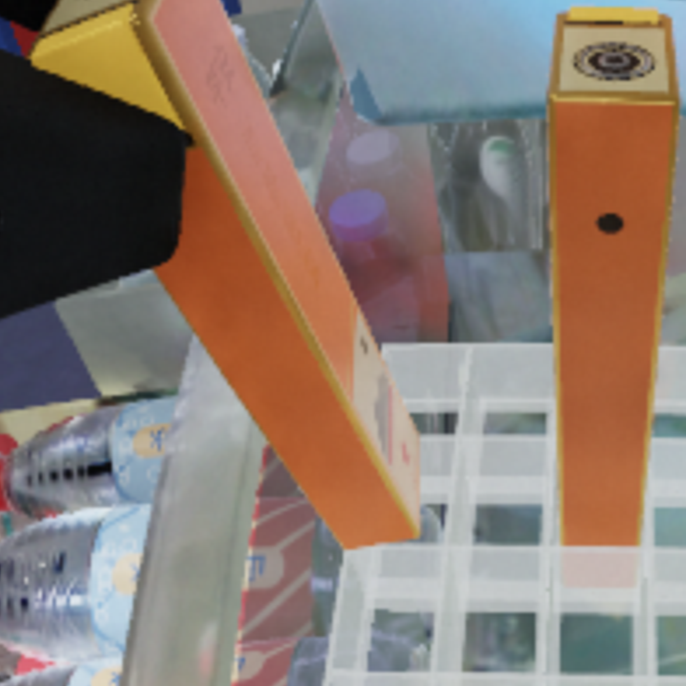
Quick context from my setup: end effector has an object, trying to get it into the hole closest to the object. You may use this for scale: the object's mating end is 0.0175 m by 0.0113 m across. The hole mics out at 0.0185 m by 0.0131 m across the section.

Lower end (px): (382, 492)
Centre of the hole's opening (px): (404, 489)
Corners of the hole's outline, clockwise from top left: (368, 439), (455, 439), (443, 543), (350, 543)
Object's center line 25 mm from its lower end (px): (320, 384)
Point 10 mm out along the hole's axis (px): (393, 446)
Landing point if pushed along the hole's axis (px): (386, 505)
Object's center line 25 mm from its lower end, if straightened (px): (348, 370)
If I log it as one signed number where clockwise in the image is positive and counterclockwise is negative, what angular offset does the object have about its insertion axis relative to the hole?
-6.6°
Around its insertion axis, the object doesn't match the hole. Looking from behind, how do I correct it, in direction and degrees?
Clockwise by 6.6°
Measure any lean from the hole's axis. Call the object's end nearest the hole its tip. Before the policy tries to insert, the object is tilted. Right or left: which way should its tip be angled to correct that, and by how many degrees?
Left, 8.3 degrees
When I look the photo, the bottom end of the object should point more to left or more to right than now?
left
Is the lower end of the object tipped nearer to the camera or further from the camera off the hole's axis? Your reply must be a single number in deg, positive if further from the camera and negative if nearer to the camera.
1.7
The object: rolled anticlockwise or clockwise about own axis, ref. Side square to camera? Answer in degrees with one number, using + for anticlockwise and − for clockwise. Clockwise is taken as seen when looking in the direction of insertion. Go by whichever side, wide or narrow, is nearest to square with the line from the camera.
-24.9
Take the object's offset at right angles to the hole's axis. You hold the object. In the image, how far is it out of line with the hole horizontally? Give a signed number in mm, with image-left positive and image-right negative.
+3.0 mm
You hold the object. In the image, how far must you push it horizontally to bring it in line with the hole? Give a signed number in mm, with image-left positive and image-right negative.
-3.0 mm
